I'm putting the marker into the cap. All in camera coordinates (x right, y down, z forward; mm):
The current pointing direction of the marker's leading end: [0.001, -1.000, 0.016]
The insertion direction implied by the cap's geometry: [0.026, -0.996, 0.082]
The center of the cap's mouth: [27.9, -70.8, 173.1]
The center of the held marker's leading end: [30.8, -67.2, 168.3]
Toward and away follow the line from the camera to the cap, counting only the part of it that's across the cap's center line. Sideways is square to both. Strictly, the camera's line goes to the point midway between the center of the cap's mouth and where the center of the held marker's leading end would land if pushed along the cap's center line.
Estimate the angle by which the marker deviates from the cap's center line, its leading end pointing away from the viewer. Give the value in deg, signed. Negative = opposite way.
-4

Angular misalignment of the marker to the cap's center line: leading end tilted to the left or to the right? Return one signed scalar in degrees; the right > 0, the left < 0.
-1

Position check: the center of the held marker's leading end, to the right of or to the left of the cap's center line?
right

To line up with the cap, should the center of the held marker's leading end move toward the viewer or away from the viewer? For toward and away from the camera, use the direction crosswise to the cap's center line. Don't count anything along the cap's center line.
away
